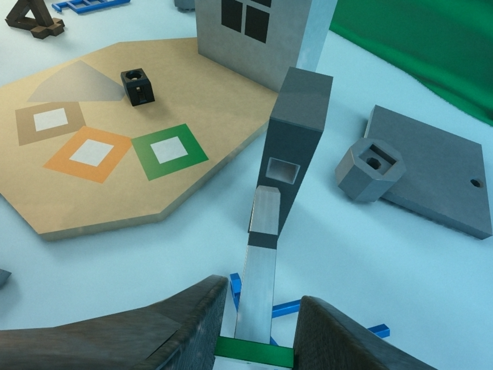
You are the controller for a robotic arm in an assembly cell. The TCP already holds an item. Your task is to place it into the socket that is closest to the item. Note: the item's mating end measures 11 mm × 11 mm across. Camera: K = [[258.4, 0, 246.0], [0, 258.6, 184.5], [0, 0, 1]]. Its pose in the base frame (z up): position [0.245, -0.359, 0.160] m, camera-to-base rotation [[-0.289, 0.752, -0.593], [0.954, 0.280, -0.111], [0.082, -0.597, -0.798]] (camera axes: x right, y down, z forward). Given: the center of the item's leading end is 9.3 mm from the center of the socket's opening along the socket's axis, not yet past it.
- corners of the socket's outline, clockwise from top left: (270, 158), (299, 165), (292, 183), (266, 176)
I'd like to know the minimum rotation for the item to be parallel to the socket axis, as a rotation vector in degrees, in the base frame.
[0, 1, -9]
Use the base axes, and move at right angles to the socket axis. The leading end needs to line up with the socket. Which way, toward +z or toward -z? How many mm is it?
6 mm +z
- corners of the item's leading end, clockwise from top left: (258, 183), (279, 186), (275, 198), (256, 195)
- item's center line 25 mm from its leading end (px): (261, 241)
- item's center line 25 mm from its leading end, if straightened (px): (252, 239)
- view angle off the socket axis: 48.3°
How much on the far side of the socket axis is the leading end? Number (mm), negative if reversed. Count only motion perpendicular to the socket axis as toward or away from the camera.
6
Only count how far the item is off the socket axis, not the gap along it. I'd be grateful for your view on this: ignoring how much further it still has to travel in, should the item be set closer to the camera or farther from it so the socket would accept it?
closer
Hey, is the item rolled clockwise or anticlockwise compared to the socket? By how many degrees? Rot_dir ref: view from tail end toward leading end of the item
1.5° anticlockwise
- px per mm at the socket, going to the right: 2.2
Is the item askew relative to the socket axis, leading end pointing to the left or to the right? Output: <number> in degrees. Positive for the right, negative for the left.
-8.9
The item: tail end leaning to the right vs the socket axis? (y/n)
yes
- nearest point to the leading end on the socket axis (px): (277, 186)
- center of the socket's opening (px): (282, 171)
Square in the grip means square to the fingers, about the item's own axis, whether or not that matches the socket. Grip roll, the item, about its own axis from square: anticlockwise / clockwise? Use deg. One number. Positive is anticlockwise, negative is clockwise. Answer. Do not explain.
0.1
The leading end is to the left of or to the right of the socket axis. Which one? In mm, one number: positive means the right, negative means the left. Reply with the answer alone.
-4
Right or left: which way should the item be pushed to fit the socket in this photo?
It should be pushed to the right.
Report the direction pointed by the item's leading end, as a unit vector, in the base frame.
[-0.99, -0.16, -0.01]
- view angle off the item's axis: 53.2°
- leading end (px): (267, 191)
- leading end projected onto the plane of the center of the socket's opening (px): (272, 176)
